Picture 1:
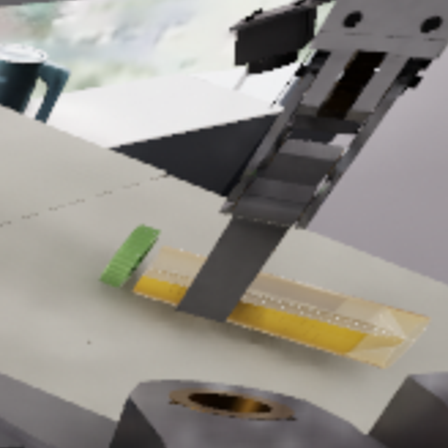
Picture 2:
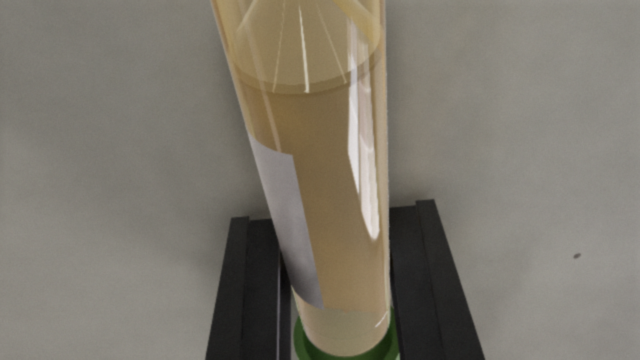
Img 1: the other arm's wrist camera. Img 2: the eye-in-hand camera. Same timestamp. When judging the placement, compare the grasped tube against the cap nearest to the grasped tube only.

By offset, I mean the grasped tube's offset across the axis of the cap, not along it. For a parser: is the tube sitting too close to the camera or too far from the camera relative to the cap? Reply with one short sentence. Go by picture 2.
It is too far from the camera.
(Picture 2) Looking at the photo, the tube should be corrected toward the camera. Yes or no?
Yes
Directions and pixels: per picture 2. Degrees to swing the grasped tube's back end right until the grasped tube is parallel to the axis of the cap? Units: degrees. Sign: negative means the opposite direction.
1
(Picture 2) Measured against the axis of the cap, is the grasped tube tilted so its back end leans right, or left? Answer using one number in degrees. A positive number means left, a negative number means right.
1
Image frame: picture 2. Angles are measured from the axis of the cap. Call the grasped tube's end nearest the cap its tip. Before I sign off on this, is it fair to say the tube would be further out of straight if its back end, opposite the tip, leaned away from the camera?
No
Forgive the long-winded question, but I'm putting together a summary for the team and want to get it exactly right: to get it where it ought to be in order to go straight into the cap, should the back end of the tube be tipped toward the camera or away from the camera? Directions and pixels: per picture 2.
Away
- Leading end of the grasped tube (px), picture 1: (147, 269)
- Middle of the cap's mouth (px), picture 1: (140, 260)
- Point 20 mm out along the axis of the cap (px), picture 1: (177, 274)
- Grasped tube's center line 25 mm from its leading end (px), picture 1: (197, 282)
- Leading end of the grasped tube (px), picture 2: (345, 314)
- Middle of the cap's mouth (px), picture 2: (347, 332)
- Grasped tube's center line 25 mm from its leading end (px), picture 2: (339, 272)
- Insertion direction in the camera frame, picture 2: [0.09, 0.71, 0.70]
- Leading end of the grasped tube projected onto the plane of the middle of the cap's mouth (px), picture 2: (346, 324)
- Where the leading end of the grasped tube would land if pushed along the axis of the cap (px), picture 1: (136, 265)
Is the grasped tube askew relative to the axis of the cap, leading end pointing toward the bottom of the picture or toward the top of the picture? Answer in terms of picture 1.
Down
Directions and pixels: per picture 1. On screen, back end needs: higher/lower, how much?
Lower, 4°
